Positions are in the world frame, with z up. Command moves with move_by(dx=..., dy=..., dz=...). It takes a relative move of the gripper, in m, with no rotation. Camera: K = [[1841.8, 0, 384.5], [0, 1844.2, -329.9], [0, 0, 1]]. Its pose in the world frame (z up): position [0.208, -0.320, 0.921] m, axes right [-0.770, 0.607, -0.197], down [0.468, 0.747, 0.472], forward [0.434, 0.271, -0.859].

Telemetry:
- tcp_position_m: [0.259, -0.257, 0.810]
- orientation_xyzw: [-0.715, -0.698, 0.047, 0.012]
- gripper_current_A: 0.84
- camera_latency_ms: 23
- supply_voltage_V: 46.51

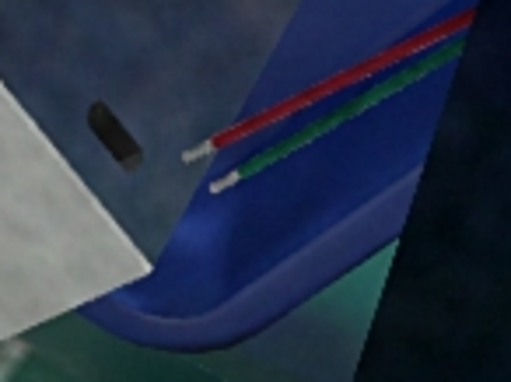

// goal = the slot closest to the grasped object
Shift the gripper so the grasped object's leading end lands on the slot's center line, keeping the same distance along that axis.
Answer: move_by(dx=0.000, dy=-0.004, dz=-0.004)

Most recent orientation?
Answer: [-0.715, -0.698, 0.047, 0.012]

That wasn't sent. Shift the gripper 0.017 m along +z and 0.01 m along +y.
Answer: move_by(dx=0.000, dy=0.010, dz=0.017)
